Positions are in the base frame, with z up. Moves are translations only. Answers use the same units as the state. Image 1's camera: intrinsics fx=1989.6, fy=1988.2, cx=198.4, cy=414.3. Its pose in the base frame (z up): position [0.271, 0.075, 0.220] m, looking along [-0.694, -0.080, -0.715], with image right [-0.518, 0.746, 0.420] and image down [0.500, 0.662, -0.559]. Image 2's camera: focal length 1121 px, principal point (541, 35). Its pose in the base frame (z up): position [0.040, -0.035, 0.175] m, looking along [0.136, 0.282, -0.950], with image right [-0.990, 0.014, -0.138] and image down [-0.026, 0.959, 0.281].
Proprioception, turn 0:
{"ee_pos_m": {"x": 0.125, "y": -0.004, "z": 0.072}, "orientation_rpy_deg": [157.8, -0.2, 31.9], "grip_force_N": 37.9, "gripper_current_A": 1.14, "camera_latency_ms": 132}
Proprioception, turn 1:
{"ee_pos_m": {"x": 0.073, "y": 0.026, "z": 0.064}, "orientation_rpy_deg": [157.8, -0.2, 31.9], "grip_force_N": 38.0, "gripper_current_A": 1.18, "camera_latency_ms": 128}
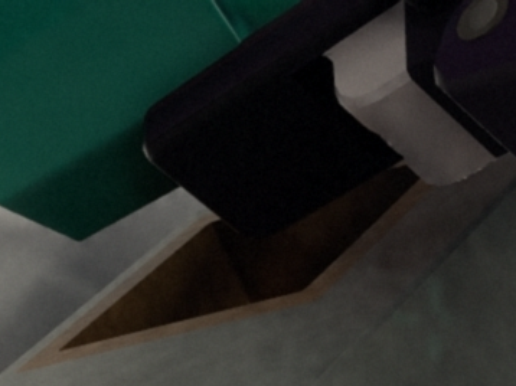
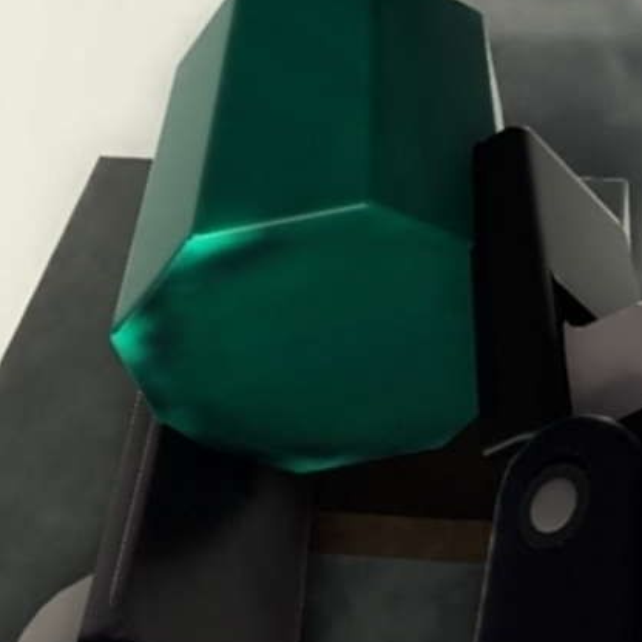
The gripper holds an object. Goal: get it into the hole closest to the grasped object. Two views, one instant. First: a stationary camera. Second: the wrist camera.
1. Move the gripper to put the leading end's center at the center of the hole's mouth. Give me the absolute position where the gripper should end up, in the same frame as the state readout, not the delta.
{"x": 0.073, "y": 0.037, "z": 0.055}

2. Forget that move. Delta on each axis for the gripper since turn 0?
{"x": -0.052, "y": 0.030, "z": -0.008}
